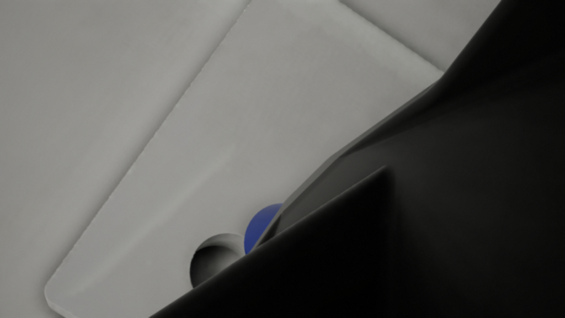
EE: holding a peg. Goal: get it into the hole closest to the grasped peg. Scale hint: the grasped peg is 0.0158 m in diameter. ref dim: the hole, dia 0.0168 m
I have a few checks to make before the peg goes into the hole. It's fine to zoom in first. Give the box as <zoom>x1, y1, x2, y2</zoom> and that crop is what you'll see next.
<zoom>120, 68, 370, 318</zoom>
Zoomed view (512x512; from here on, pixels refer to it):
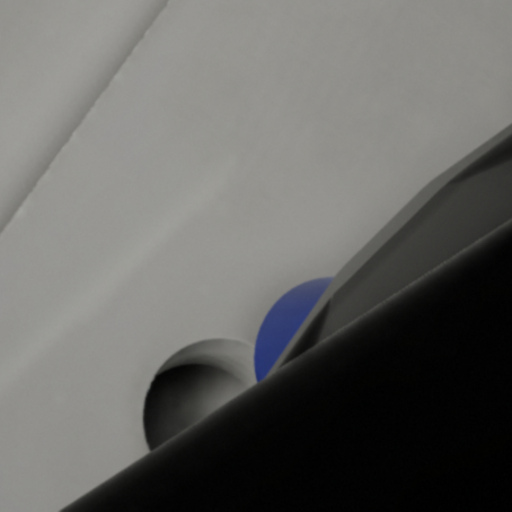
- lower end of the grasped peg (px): (331, 357)
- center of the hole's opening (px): (223, 417)
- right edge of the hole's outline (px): (300, 421)
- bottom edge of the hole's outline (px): (221, 499)
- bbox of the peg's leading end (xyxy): [253, 277, 406, 439]
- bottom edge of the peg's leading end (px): (325, 439)
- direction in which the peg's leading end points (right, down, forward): [-0.29, 0.10, 0.95]
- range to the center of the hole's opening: 13.3 cm
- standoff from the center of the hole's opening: 15.7 mm
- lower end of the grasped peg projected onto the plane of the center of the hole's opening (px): (287, 387)

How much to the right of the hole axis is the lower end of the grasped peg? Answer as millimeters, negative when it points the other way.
7.0

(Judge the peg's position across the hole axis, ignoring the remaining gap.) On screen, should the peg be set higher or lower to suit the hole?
lower

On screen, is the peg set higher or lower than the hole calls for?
higher

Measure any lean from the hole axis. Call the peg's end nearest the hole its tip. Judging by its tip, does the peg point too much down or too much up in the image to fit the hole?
up
